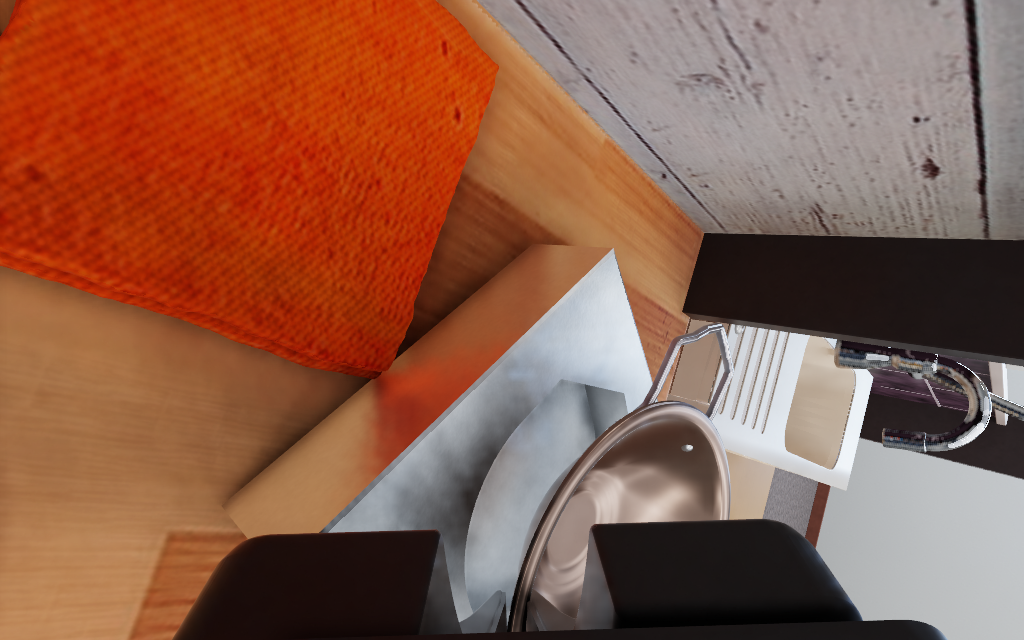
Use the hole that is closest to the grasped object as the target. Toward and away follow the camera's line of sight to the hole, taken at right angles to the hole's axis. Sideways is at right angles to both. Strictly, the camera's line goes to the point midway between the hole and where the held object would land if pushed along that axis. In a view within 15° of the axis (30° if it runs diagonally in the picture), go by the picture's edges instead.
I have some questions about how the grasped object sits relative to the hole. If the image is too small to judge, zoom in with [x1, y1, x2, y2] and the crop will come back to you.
[300, 180, 760, 640]
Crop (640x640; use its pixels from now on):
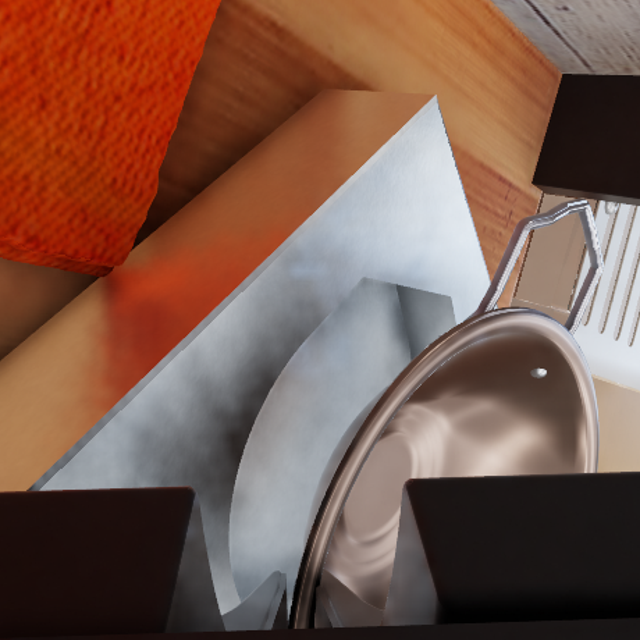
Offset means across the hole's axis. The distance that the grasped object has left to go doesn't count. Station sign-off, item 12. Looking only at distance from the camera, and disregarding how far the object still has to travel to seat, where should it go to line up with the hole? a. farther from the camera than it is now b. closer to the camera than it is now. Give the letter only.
b
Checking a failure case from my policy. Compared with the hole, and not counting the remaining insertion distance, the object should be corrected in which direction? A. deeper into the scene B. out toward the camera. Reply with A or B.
B
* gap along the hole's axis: 3.4 mm
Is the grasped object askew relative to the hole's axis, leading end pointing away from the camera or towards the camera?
away
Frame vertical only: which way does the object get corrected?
Toward the top
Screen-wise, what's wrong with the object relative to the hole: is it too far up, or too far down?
It's too far down on the screen.
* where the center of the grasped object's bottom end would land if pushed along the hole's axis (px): (365, 480)
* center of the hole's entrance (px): (365, 460)
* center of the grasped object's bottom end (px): (376, 486)
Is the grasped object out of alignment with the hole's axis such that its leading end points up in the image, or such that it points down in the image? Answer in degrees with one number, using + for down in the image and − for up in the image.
-1
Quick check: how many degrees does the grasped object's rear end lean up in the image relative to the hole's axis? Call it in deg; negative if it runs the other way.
-1
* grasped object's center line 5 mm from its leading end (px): (391, 495)
